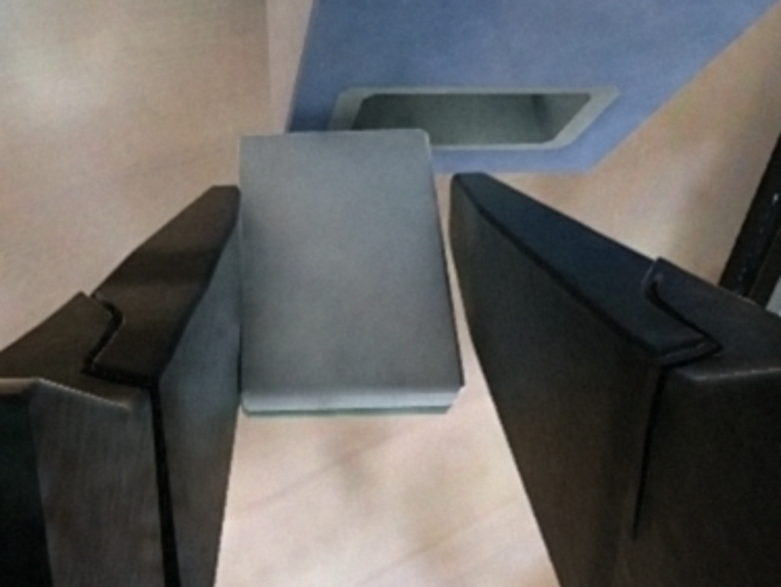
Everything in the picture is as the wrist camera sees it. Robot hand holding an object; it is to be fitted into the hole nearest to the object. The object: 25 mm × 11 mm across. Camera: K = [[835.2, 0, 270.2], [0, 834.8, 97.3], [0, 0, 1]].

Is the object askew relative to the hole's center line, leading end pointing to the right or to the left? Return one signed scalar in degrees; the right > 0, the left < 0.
0
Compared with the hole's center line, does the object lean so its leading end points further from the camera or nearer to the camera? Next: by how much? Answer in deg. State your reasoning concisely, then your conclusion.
If it were straight, the object would be seen about 67° from end-on
It's seen about 59° from end-on
Its rear end leans 67 - 59 = 8° nearer to the camera, so its leading end points further from the camera
Final answer: further, 8 degrees
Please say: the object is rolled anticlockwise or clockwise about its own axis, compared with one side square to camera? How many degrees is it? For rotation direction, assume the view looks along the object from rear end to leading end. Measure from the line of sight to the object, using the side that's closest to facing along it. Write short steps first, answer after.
Across its leading end, its midline runs from (239, 151) to (422, 146)
Square to the camera, that would run from (239, 155) to (423, 142)
So it's rolled about 4° clockwise
Final answer: clockwise, 4 degrees
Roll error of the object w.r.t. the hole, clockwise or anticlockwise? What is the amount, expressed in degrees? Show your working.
Across its leading end, its midline runs from (239, 151) to (422, 146)
Matched to the hole, that would run from (239, 147) to (421, 150)
So it's rolled about 5° anticlockwise
Final answer: anticlockwise, 5 degrees
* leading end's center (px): (331, 149)
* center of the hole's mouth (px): (464, 120)
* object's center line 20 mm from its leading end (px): (341, 289)
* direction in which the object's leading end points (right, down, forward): [-0.02, -0.83, 0.56]
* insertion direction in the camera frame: [-0.04, -0.89, 0.45]
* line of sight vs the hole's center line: 66 degrees
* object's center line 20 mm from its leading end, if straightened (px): (343, 295)
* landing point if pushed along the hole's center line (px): (329, 131)
